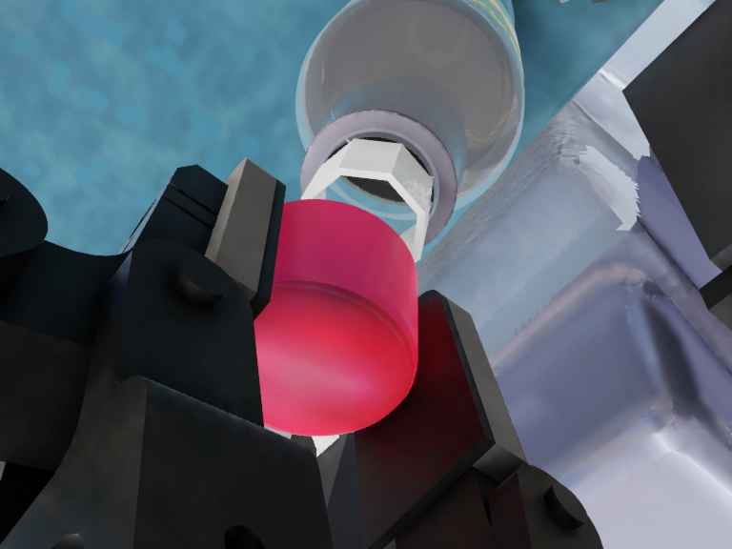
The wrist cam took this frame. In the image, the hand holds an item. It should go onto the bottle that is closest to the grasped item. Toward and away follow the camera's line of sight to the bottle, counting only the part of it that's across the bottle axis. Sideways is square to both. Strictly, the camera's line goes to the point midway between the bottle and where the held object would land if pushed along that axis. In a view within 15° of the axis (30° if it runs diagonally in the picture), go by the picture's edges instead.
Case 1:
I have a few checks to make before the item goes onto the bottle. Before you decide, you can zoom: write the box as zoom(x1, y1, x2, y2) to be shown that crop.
zoom(120, 80, 530, 490)
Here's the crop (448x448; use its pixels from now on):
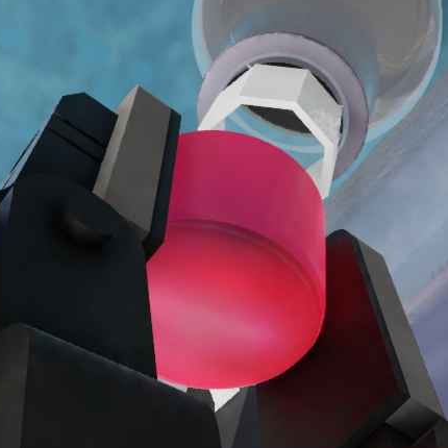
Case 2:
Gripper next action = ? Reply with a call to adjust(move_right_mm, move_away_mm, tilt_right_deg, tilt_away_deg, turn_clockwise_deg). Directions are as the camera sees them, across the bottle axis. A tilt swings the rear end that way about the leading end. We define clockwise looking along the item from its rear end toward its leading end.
adjust(2.7, 0.8, -8, -5, 0)
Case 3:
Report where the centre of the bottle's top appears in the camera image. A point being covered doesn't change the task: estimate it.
[263, 162]
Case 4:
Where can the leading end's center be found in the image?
[219, 220]
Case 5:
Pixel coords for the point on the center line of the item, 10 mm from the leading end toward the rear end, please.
[212, 266]
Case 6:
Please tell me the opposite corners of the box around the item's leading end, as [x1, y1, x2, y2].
[115, 129, 325, 298]
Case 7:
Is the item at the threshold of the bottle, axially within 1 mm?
No
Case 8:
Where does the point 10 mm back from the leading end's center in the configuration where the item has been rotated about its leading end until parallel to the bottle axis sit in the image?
[203, 258]
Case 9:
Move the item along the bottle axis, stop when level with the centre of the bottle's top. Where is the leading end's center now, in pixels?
[250, 152]
